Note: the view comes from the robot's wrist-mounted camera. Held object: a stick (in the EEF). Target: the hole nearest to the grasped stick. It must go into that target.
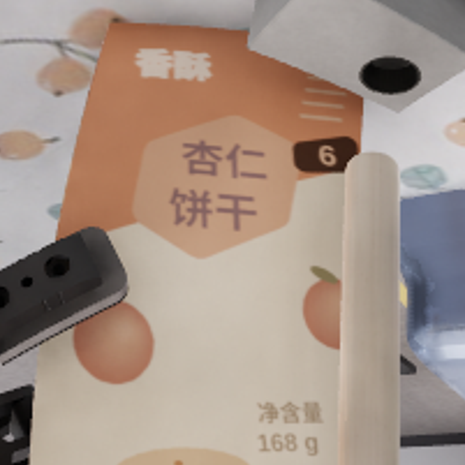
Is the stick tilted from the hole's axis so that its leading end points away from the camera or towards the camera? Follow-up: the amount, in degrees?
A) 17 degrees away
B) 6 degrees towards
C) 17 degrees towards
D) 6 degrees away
D

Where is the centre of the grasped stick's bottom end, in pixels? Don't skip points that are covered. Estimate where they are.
(372, 161)

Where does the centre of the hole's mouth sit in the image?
(390, 76)

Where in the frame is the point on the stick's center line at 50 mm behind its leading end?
(370, 300)

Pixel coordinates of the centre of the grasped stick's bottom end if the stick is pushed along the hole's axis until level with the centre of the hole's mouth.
(376, 75)

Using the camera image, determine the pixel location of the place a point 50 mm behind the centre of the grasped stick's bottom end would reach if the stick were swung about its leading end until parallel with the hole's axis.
(368, 309)
